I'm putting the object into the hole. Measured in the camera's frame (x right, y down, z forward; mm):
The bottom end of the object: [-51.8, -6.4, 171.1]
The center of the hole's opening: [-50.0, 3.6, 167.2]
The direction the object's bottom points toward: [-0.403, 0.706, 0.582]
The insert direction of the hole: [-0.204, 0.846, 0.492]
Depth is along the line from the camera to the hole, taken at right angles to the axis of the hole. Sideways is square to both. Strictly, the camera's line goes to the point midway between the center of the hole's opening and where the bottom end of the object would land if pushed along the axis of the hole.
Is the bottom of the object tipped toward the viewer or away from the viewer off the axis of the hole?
Away
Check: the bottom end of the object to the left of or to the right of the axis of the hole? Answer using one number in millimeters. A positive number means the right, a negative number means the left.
-1
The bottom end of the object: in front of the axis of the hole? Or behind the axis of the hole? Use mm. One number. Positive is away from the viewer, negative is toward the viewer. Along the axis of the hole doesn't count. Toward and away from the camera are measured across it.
+9
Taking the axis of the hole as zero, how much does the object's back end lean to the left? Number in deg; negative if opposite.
-10
